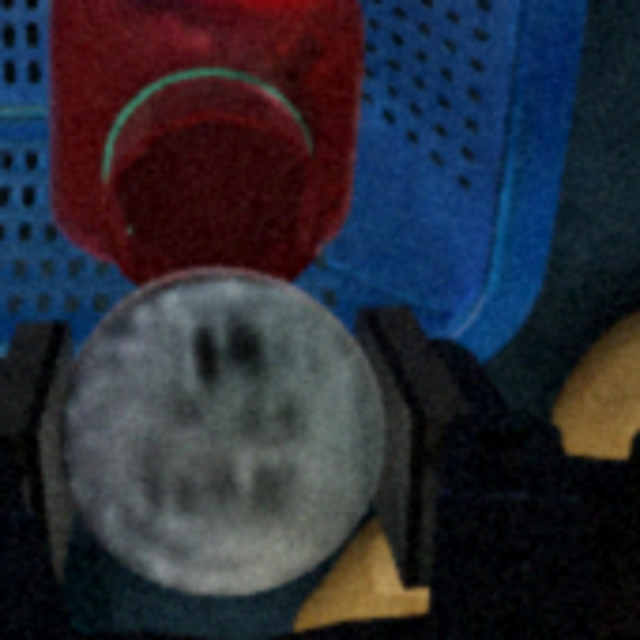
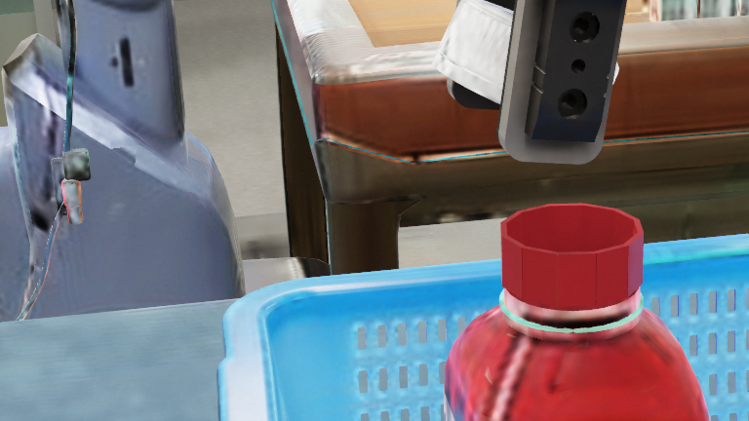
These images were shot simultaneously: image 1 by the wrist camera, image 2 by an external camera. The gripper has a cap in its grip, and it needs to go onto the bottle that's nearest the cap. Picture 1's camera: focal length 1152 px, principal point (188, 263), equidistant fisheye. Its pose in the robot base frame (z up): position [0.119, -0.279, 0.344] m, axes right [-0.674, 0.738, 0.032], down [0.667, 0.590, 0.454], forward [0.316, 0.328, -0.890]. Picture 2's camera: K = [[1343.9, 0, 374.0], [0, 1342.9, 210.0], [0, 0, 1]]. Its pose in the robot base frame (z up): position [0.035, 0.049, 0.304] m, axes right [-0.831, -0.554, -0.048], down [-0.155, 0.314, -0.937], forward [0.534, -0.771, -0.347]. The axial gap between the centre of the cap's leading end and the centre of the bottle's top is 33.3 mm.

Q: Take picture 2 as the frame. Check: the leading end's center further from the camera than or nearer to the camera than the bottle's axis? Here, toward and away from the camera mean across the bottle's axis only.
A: Nearer
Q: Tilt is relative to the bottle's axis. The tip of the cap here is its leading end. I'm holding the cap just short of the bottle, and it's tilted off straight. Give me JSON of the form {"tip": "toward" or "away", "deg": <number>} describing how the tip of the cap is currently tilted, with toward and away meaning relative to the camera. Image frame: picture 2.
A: {"tip": "toward", "deg": 8}
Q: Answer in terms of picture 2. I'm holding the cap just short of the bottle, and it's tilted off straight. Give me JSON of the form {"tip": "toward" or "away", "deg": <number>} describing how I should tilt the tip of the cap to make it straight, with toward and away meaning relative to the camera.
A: {"tip": "away", "deg": 8}
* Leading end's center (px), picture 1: (217, 418)
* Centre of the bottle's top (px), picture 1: (214, 217)
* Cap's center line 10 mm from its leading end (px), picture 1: (220, 431)
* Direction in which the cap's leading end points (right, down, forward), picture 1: [-0.01, -0.02, 1.00]
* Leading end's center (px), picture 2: (511, 96)
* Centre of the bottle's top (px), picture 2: (571, 227)
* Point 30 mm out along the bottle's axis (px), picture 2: (571, 106)
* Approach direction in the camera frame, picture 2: [0.05, 0.94, 0.35]
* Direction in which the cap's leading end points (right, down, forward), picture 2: [-0.38, 0.89, 0.24]
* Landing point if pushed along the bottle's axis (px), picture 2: (513, 231)
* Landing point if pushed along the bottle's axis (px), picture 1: (206, 297)
